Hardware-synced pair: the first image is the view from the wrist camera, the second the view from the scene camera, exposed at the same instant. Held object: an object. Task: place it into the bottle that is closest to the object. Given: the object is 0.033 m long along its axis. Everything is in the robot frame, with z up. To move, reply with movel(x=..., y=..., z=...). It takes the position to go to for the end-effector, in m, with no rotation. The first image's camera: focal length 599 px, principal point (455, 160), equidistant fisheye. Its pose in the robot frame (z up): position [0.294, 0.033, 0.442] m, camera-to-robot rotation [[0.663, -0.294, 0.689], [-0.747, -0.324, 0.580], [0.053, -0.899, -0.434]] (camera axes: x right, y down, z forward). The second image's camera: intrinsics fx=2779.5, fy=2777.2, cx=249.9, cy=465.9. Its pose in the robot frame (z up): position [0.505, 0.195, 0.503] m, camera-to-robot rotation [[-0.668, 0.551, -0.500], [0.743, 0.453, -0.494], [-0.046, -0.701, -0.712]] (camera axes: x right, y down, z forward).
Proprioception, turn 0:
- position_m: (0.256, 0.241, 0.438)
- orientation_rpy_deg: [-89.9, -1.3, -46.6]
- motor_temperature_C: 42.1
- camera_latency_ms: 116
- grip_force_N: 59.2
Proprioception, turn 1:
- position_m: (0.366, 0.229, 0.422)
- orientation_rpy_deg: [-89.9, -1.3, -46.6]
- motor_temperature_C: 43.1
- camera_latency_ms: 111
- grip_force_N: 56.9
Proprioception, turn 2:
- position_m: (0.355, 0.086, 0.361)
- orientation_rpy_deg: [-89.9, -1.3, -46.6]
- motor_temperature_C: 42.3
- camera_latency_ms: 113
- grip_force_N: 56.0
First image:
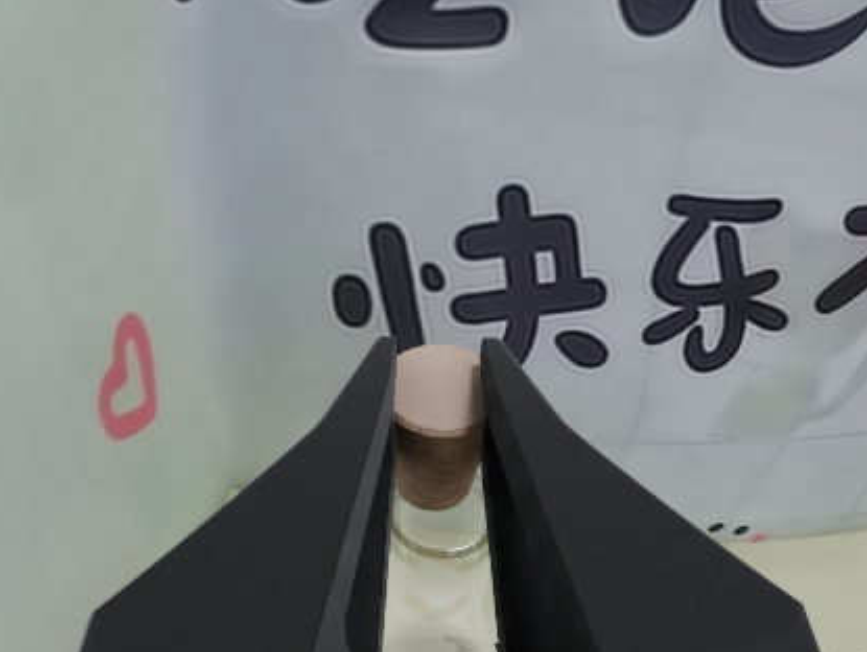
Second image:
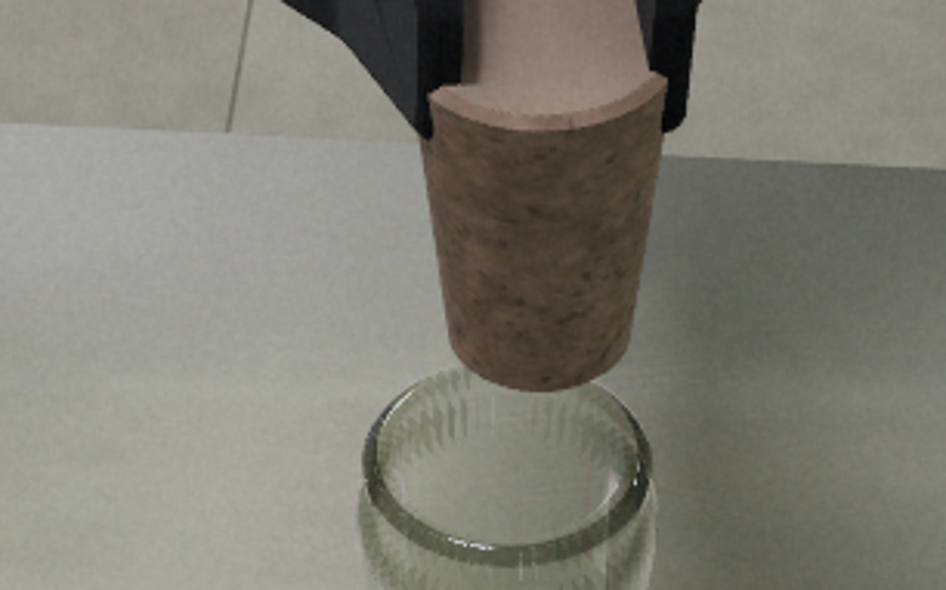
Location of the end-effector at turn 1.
(0.366, 0.229, 0.422)

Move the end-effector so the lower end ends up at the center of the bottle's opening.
movel(x=0.358, y=0.085, z=0.347)
